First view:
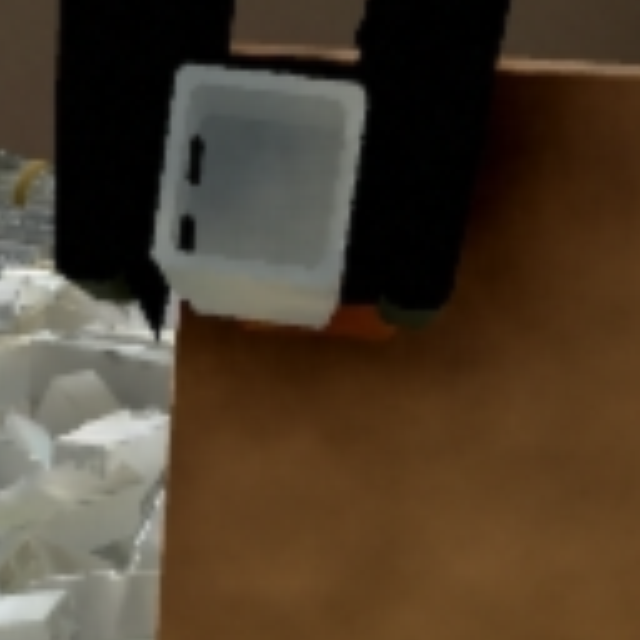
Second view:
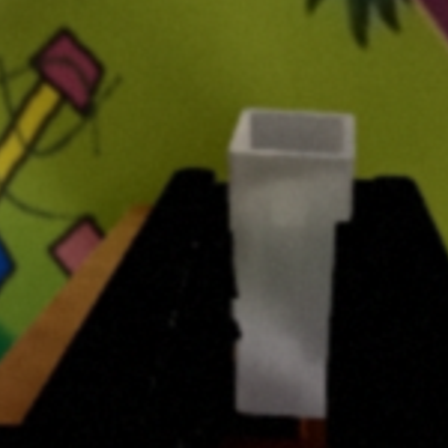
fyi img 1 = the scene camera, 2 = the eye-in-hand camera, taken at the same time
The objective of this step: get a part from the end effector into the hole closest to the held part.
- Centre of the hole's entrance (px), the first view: [323, 250]
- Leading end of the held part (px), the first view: [269, 246]
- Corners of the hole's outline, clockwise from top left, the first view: [249, 157], [414, 167], [394, 340], [236, 328]
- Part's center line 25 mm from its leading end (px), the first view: [258, 179]
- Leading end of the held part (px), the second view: [286, 382]
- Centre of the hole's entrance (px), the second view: [252, 407]
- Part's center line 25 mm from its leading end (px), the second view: [294, 143]
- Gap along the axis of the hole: 3.0 mm
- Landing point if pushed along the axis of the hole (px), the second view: [284, 411]
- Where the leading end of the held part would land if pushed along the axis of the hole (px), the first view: [273, 241]
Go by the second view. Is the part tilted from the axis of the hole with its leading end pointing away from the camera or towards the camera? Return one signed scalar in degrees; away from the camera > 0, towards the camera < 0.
13
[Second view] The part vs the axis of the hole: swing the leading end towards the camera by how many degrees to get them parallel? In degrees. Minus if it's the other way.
13
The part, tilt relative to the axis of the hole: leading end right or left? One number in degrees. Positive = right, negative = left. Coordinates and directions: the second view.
1
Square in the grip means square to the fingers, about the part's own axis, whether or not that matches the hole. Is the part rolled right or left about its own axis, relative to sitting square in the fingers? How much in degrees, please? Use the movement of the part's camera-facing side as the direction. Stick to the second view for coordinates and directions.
Left, 2°
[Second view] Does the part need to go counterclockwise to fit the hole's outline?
Yes
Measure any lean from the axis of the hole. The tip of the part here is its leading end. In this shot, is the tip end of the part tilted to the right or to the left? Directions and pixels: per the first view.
It's tilted to the left.
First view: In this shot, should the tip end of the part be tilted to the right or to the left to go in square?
It should be tilted to the right.
